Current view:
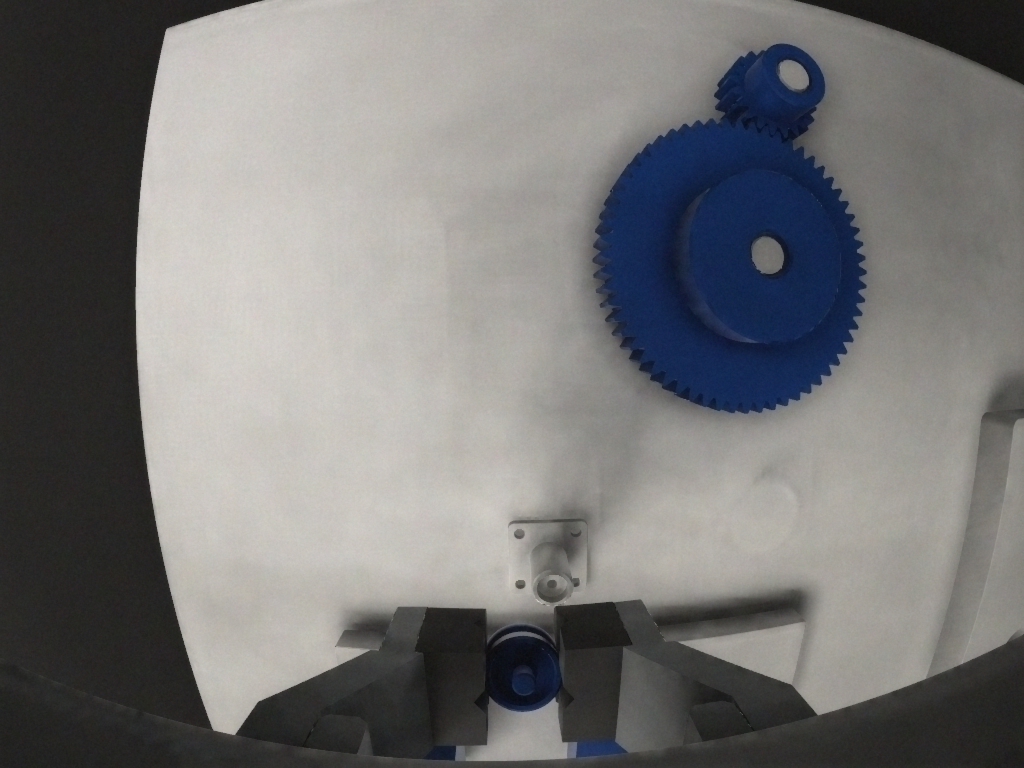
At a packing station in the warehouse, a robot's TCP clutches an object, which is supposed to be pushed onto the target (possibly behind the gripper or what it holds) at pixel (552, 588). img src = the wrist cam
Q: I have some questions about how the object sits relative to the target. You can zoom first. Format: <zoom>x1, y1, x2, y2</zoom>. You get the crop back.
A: <zoom>340, 468, 640, 768</zoom>
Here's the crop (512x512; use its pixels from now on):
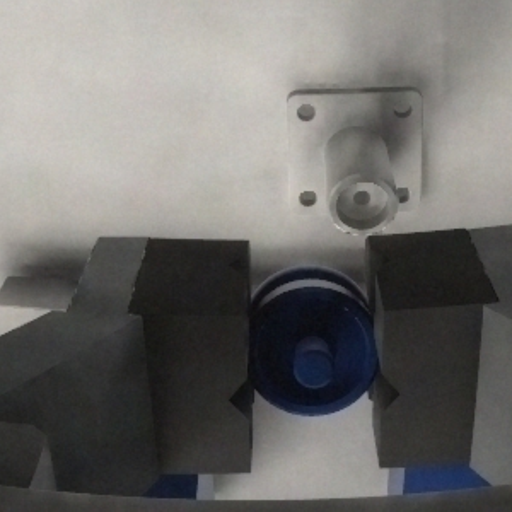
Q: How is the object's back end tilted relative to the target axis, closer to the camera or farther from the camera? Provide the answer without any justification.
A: closer
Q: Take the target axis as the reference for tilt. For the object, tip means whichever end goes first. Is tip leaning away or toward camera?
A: away
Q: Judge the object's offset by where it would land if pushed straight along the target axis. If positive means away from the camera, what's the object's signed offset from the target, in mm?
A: +7.7 mm
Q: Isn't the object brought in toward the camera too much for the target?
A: No
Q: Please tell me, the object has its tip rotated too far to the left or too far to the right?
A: Too far to the left.
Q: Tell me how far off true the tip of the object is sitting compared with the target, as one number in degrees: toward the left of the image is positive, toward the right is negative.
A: 3°
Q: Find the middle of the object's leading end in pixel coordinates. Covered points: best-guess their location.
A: (308, 325)
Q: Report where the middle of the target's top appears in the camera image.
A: (363, 206)
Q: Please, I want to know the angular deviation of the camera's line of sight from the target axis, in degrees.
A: 28°
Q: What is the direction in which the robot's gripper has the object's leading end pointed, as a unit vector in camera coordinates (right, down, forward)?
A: [-0.01, 0.33, 0.94]
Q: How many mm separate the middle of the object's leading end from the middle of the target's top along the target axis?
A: 12.3 mm
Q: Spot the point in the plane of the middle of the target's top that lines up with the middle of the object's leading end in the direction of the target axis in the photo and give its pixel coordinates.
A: (307, 267)
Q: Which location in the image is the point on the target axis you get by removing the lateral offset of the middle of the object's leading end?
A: (371, 260)
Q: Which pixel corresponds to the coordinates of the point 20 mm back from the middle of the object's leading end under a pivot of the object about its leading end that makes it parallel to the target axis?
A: (311, 449)
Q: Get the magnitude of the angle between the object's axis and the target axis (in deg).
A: 25°
